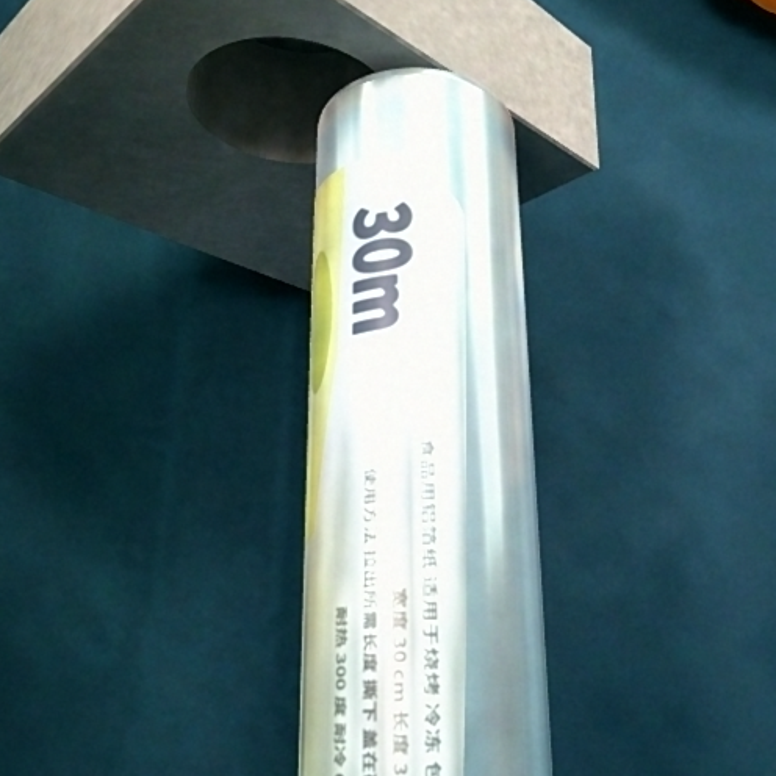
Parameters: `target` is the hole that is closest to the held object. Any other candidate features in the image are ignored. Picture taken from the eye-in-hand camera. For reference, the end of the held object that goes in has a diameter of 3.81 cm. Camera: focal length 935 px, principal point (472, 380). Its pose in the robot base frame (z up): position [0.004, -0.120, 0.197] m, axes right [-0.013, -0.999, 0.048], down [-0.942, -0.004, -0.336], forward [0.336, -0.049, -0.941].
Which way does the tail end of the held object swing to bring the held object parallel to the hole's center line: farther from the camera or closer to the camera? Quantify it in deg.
farther, 1°

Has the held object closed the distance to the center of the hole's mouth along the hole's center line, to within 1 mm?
yes

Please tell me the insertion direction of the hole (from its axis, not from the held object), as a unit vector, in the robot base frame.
[1.00, 0.00, 0.00]

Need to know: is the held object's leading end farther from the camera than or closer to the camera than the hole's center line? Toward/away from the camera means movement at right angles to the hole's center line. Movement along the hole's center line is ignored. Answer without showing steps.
farther

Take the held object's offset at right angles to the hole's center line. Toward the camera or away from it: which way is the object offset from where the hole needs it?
Away
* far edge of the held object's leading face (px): (409, 177)

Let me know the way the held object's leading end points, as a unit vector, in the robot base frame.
[1.00, 0.02, -0.01]

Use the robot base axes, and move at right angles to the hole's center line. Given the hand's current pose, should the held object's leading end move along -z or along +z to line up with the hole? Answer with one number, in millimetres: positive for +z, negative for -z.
4.6

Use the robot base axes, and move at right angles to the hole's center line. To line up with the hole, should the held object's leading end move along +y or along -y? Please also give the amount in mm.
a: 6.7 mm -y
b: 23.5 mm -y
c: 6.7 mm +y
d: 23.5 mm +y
d
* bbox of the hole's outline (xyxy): [185, 36, 394, 163]
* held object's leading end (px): (416, 125)
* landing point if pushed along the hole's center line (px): (416, 123)

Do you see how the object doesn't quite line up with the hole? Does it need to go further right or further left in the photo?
It needs to go further left.

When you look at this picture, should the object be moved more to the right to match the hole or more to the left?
left
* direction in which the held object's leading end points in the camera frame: [-0.03, -0.94, 0.34]

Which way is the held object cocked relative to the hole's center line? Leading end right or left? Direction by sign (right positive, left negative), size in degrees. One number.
-1
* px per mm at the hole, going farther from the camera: 3.2
